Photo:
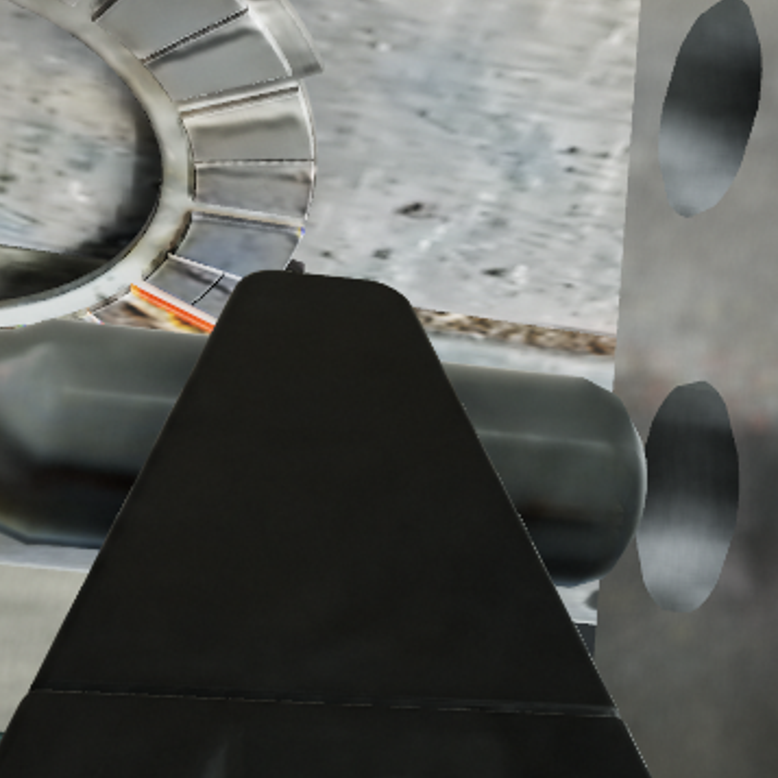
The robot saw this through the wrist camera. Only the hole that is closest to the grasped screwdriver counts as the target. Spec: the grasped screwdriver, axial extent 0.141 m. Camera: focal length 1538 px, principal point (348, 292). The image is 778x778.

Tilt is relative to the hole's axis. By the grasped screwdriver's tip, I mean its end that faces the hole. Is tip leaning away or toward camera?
toward
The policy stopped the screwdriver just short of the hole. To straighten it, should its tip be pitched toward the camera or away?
Its tip should be pitched away from the camera.
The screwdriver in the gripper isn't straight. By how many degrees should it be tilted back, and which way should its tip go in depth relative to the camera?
1.5°, tip away from the camera
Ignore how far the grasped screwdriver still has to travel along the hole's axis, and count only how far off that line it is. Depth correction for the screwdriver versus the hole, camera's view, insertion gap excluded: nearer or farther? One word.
nearer
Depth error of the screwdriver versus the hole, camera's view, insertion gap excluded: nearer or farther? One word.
farther
